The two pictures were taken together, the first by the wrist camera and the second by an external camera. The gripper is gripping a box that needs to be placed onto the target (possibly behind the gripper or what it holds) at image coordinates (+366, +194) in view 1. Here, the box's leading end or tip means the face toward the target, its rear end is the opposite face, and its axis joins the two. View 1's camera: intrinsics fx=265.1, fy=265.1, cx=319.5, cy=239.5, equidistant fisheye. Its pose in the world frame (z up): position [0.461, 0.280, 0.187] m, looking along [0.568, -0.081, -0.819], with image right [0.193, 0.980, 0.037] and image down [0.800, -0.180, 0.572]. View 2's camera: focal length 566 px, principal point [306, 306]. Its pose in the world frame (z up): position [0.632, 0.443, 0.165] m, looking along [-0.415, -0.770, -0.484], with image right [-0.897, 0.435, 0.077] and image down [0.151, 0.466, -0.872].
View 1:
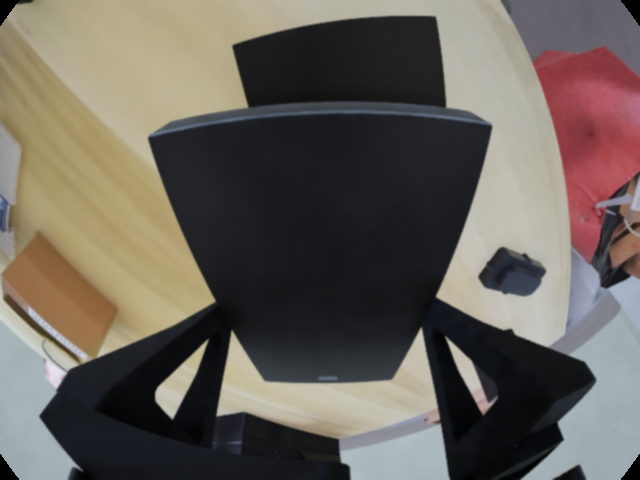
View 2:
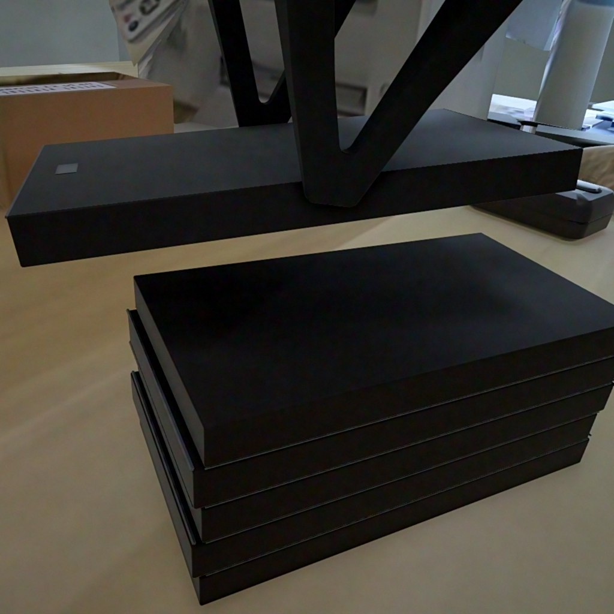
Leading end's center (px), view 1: [325, 297]
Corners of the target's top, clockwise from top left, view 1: [230, 44], [437, 15], [437, 290], [312, 314]
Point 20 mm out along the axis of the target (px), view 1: [374, 214]
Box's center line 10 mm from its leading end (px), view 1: [325, 315]
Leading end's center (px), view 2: [291, 185]
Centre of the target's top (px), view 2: [388, 297]
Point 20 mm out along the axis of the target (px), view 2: [397, 246]
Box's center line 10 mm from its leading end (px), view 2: [289, 156]
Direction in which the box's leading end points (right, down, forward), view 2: [0.04, 0.88, 0.47]
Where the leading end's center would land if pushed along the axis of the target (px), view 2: [285, 275]
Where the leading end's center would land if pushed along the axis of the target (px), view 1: [322, 250]
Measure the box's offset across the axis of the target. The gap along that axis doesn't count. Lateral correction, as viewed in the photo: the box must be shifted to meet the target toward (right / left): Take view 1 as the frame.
Right
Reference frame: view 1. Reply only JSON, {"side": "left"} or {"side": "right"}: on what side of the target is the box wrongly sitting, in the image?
{"side": "left"}
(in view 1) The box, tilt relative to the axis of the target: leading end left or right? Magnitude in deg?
Right, 4 deg
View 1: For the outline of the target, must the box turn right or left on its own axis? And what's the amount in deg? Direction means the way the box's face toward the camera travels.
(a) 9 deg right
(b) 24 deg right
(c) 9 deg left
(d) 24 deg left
c
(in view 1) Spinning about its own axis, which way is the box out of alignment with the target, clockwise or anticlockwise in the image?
It's out clockwise.
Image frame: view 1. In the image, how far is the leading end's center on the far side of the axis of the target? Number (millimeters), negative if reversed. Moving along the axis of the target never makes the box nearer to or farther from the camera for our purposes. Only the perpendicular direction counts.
+27.9
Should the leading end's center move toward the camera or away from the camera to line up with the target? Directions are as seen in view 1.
Toward
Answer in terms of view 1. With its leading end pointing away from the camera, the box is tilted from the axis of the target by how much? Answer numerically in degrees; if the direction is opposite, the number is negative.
-5
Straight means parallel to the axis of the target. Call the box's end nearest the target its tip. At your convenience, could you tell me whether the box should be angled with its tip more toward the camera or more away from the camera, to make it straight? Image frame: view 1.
Away
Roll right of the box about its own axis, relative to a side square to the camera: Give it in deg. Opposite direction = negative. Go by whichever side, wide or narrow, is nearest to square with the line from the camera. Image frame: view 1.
-1
